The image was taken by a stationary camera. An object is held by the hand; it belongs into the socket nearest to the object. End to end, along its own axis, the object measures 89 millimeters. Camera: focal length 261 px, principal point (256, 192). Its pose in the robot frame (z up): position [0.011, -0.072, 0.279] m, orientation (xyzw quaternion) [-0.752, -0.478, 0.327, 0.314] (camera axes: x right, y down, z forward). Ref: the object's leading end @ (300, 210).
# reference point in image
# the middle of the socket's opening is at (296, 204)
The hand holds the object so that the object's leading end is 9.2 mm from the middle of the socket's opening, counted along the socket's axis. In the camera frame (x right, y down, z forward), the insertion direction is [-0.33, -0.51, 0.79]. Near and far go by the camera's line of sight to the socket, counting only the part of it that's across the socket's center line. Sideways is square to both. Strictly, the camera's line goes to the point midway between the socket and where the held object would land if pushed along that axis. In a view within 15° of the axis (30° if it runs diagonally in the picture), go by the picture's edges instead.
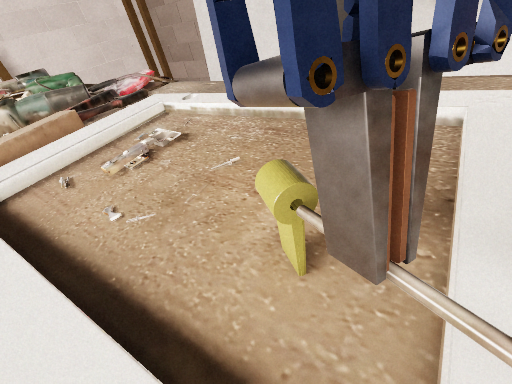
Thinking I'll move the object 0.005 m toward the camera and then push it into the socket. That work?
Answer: Not yet. That move goes the wrong way. Swing the object's back end 13 deg left, pivoting on its leading end. Move the object 0.005 m away from the camera. Then guide it straight in.
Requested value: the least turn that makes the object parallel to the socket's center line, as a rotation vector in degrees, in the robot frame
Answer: [0, 5, -12]
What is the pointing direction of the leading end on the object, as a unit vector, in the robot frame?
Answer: [-0.98, -0.20, -0.08]
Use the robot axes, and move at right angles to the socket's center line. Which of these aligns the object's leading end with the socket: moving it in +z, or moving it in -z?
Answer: -z
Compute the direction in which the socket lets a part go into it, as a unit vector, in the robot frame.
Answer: [-1.00, 0.00, 0.00]
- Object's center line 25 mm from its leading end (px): (340, 236)
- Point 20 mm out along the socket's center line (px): (316, 229)
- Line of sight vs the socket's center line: 45 deg
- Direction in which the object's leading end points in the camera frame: [-0.49, -0.37, 0.79]
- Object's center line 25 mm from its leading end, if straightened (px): (330, 246)
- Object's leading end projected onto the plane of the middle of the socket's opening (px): (292, 199)
